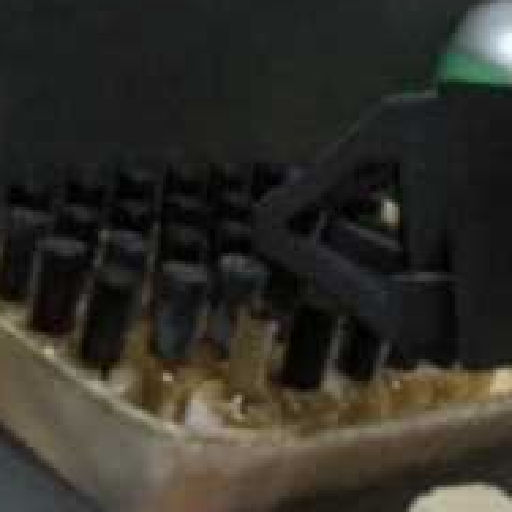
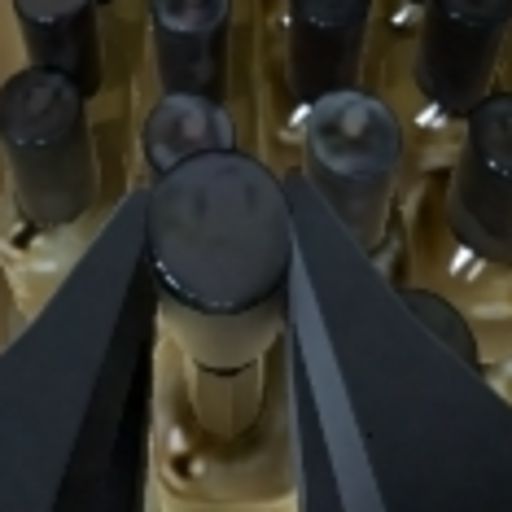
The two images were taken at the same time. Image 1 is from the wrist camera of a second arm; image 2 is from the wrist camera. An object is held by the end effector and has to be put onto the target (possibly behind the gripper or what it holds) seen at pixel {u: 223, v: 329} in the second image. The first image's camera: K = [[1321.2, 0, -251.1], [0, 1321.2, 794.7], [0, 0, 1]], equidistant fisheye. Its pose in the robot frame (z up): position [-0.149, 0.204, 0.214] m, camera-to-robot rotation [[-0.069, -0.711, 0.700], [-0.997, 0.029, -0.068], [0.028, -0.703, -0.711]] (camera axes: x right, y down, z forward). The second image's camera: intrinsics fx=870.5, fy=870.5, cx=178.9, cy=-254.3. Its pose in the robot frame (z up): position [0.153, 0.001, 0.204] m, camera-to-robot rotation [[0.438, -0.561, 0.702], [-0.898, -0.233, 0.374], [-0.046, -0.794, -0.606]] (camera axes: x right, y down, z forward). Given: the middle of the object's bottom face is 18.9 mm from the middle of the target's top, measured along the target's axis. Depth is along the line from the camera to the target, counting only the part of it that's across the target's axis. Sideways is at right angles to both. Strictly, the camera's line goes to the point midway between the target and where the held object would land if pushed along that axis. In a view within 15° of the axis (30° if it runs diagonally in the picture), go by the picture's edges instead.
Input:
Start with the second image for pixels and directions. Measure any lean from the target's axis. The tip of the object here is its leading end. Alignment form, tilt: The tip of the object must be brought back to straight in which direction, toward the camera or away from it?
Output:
The tip must be brought back 8.3° toward the camera.

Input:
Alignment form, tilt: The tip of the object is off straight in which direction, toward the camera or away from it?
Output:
The tip is off straight by 8.3° away from the camera.

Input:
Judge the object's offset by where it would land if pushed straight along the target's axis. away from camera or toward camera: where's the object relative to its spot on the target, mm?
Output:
toward camera, 2.6 mm

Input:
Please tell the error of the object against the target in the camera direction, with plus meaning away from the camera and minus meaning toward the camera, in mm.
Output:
-2.6 mm

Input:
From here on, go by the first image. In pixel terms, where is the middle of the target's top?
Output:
[258, 315]

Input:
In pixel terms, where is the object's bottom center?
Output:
[278, 263]

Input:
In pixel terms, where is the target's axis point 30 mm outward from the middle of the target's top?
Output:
[279, 225]

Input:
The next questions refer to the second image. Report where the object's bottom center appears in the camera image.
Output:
[222, 294]

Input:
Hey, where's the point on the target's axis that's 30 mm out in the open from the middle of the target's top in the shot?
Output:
[219, 233]

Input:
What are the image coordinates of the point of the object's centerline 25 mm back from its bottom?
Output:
[219, 236]

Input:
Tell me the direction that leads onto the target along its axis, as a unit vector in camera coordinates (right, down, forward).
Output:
[0.05, 0.79, 0.61]

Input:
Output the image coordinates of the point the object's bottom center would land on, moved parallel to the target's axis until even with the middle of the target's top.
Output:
[225, 350]

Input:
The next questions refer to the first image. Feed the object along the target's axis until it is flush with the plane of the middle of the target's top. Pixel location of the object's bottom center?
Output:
[264, 319]

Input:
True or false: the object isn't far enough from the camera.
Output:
True

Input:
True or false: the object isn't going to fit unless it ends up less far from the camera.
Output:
False
